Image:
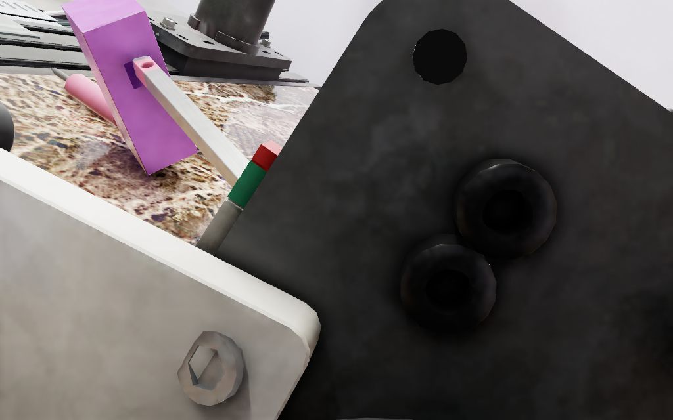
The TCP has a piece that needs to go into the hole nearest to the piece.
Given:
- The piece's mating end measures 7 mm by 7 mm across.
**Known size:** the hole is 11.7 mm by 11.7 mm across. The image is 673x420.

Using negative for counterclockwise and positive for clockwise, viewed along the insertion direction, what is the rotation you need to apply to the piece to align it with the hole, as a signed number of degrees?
-7°
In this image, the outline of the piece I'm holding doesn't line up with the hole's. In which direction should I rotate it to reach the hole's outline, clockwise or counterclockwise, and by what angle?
Counterclockwise, 7°.
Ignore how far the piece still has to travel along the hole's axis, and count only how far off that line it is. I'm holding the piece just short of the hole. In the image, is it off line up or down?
up
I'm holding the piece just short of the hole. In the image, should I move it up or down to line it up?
down
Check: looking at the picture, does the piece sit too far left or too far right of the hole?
Too far left
